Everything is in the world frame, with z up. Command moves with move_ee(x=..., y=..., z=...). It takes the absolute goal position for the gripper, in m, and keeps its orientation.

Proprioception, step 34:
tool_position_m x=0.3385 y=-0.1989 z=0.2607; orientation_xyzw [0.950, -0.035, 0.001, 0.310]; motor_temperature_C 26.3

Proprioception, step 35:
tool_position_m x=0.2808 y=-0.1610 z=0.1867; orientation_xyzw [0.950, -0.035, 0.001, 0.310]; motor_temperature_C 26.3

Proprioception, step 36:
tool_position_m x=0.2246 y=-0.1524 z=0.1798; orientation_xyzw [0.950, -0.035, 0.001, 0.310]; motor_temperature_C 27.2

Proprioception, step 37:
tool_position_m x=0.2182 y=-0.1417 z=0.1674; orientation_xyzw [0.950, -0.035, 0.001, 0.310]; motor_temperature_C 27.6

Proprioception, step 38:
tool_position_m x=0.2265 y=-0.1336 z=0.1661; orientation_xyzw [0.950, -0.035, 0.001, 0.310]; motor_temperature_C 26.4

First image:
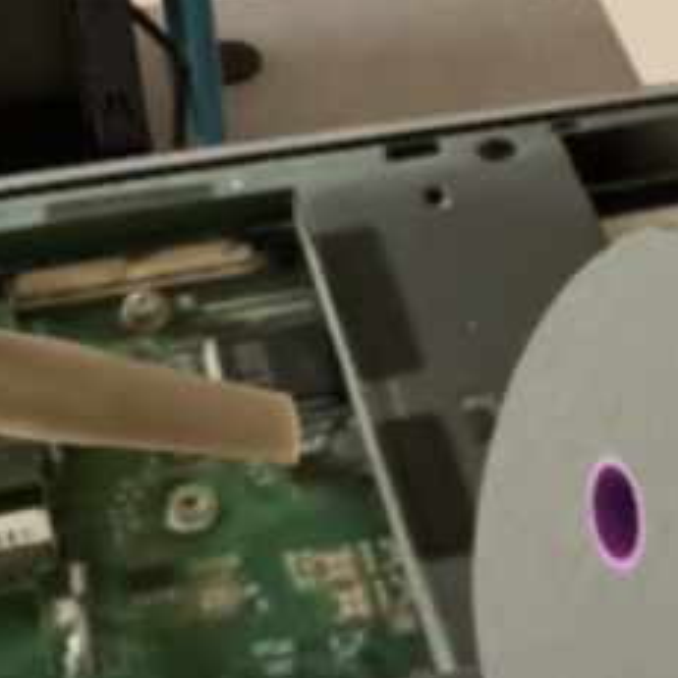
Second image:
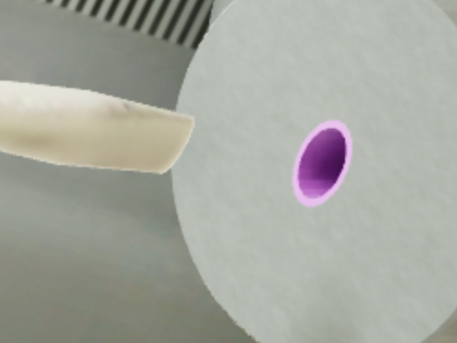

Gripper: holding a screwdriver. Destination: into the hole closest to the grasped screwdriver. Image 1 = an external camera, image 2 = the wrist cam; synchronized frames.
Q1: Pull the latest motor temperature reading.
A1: 26.4 C
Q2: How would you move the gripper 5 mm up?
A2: move_ee(x=0.2265, y=-0.1336, z=0.1711)
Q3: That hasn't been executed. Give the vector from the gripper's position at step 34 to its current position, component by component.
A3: x=-0.1120 y=0.0653 z=-0.0946
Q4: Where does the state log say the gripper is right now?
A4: x=0.2265 y=-0.1336 z=0.1661
